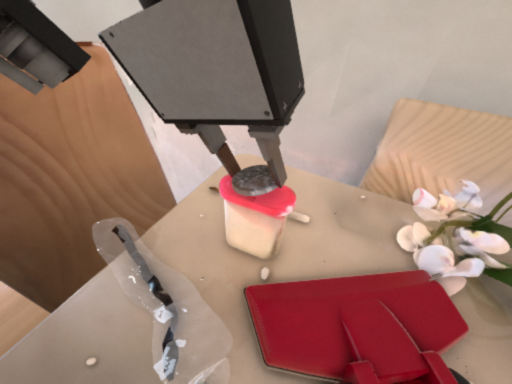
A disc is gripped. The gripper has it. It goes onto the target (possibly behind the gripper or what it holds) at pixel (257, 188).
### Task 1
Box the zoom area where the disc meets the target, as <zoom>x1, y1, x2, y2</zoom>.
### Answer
<zoom>160, 110, 320, 270</zoom>
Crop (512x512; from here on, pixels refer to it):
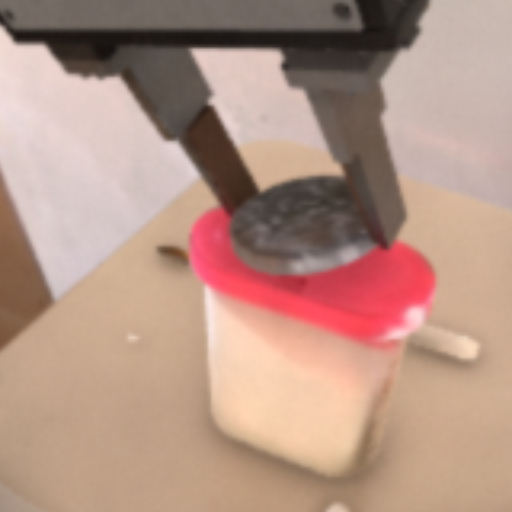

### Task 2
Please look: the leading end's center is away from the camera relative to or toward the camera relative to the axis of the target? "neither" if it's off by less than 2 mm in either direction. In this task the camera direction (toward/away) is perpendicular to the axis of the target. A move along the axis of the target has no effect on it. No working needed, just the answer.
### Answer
neither

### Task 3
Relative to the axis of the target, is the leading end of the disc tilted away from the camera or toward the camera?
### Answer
Toward
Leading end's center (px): (313, 229)
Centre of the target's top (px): (311, 251)
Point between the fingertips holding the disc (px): (312, 215)
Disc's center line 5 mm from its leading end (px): (312, 218)
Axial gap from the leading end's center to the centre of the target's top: 10.9 mm
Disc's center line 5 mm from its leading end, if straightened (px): (314, 219)
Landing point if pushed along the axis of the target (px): (312, 251)
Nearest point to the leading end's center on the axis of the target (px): (312, 229)
